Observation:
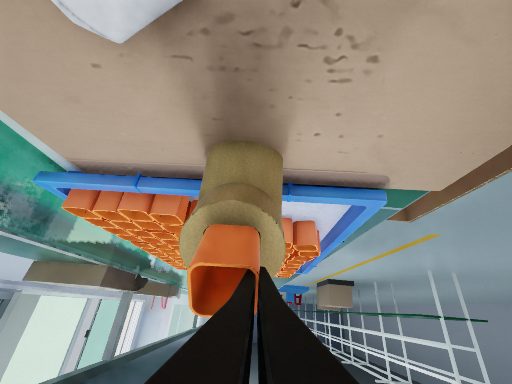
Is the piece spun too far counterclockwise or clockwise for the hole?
Clockwise
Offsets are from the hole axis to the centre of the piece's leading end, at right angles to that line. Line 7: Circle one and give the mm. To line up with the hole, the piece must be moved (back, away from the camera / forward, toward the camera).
Back, away from the camera, 5 mm
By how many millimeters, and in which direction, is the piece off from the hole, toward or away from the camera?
5 mm toward the camera
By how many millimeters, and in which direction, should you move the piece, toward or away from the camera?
5 mm away from the camera
